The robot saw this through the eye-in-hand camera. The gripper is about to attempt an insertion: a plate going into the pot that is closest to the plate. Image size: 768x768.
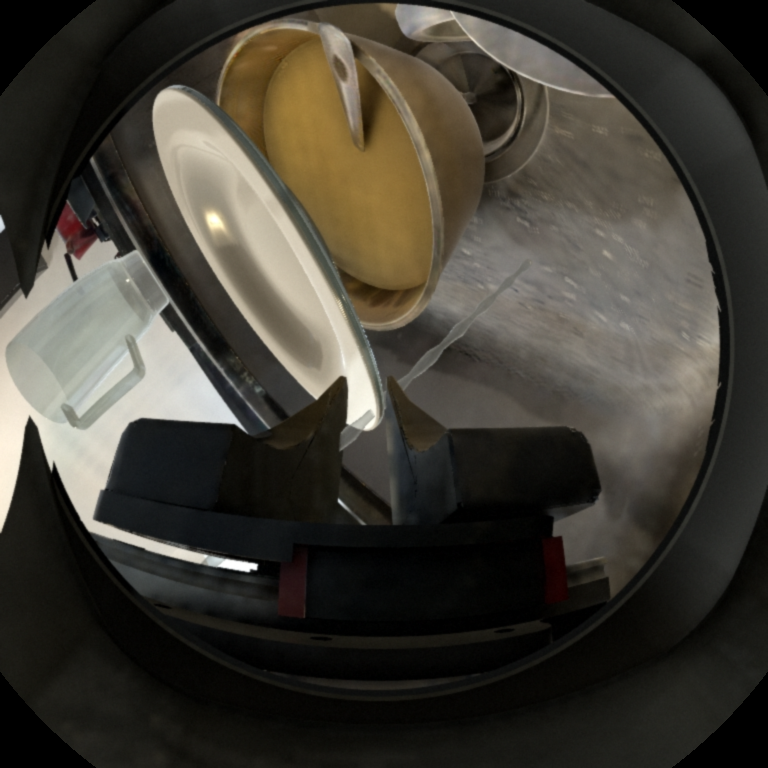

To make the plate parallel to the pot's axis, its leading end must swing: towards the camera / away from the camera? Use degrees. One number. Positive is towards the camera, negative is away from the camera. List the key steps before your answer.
Leading end at (283,249)
20 mm back along its center line: (254,268)
If it were straight, that would be at (254,267)
The difference has a component of 0.5 px away from the camera
At about 0.49 px/mm, that's 0.5 / 0.49 = 1.0 mm
Its rear end leans asin(1.0 / 20) = 3° that way, so its leading end points towards the camera
So: -3
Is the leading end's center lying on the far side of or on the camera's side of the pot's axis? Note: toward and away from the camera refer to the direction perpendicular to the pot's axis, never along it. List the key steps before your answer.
Leading end at (283,249), pot at (297,191)
Gap along the axis ≈ 22.5 mm
Pushed straight in, it lands at (313,231)
Its miss has a component of 4.5 px away from the camera
Scale that way ≈ 0.78 px/mm
Offset = 4.5 / 0.78 = 5.8 mm
So: far side
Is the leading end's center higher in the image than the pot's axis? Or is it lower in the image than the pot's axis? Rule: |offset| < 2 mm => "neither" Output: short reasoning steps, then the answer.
Leading end at (283,249), pot at (297,191)
Gap along the axis ≈ 22.5 mm
Pushed straight in, it lands at (313,231)
Its miss has a component of 43.5 px down in the image
Scale that way ≈ 1.62 px/mm
Offset = 43.5 / 1.62 = 26.9 mm
So: lower
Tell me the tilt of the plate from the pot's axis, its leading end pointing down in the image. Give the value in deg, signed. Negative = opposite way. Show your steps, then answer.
Leading end at (283,249)
20 mm back along its center line: (254,268)
If it were straight, that would be at (254,267)
The difference has a component of 0.3 px down in the image
At about 1.72 px/mm, that's 0.3 / 1.72 = 0.2 mm
Its rear end leans asin(0.2 / 20) = 1° that way, so its leading end points up in the image
So: -1
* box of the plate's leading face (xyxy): [232, 158, 349, 331]
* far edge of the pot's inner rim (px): (253,223)
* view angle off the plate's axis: 72°
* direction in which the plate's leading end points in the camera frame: [0.72, -0.63, 0.31]
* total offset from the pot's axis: 27.4 mm
